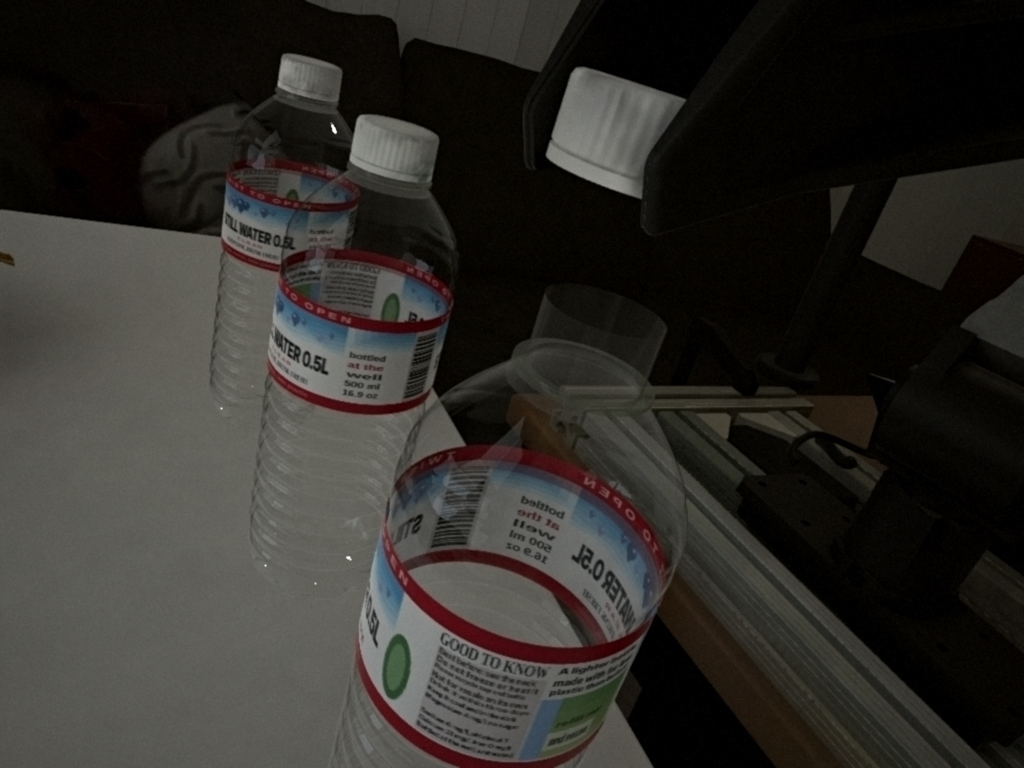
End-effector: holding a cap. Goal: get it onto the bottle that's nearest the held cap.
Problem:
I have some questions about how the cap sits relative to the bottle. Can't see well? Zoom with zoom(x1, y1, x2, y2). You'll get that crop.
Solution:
zoom(350, 0, 880, 530)
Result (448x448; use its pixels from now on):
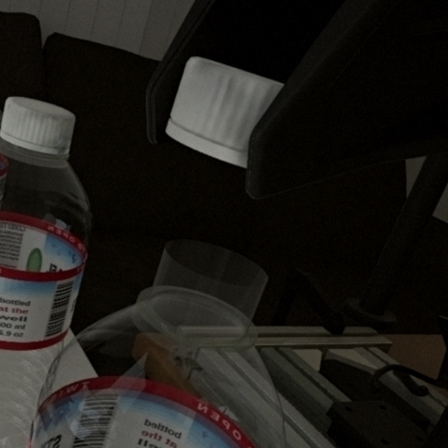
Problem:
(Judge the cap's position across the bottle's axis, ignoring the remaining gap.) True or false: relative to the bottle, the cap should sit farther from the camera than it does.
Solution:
True
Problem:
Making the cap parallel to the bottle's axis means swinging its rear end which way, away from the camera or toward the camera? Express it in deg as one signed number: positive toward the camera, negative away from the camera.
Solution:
0
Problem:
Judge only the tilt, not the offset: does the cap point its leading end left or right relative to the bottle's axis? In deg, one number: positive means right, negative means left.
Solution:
-1
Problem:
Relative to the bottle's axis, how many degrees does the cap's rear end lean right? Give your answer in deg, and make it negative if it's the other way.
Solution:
1
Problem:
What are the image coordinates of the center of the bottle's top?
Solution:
(198, 313)
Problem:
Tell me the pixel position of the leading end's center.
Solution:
(233, 152)
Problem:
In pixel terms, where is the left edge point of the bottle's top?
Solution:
(138, 293)
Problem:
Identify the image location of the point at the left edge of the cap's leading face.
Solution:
(166, 129)
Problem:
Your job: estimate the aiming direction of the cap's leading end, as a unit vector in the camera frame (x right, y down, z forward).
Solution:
[-0.28, 0.86, 0.43]
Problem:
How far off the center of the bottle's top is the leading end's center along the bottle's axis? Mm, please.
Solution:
38 mm
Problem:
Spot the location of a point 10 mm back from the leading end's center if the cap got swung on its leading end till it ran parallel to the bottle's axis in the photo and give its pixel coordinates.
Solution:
(250, 101)
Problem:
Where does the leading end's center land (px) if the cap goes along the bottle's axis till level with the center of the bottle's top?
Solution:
(177, 318)
